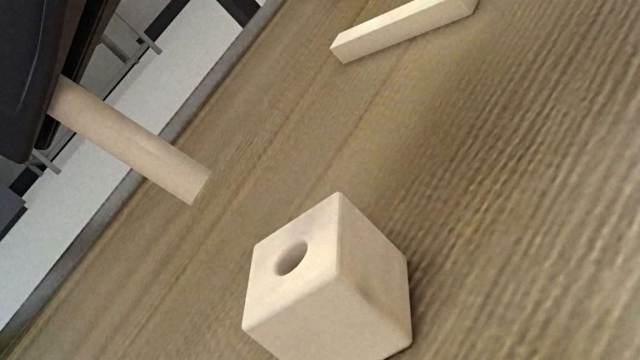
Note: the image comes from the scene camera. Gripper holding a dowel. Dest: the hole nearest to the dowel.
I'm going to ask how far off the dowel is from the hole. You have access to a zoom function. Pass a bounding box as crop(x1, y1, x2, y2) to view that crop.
crop(40, 0, 380, 340)
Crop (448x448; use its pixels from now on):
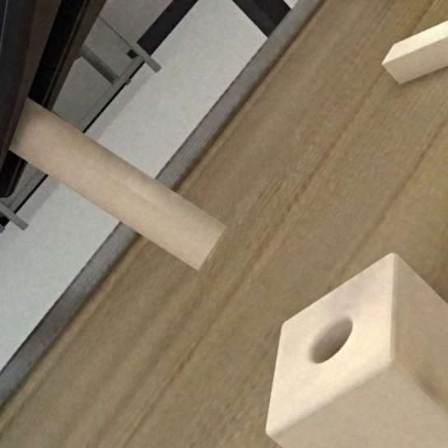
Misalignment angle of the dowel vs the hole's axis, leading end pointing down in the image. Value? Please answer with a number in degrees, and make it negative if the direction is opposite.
-9
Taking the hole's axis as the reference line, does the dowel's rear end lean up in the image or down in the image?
Down
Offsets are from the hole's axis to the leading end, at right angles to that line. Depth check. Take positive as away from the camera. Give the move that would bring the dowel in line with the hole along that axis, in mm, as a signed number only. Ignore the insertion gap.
-0.8
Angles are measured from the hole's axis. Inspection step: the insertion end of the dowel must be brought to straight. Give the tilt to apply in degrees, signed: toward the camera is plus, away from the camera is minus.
-21°
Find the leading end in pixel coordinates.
(214, 249)
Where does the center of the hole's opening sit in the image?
(329, 338)
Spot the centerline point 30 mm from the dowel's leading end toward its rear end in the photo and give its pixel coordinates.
(60, 150)
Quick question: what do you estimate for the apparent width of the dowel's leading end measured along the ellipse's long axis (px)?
53 px
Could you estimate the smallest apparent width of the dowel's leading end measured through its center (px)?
2 px
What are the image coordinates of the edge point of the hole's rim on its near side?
(339, 347)
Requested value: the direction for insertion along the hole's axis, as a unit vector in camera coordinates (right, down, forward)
[0.64, 0.64, 0.43]
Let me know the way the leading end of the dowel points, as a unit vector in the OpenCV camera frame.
[0.83, 0.55, 0.09]
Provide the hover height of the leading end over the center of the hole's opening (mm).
26.8 mm
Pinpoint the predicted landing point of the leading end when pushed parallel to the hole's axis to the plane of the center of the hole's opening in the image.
(320, 344)
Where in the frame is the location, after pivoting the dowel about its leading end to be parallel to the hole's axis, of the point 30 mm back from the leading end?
(76, 127)
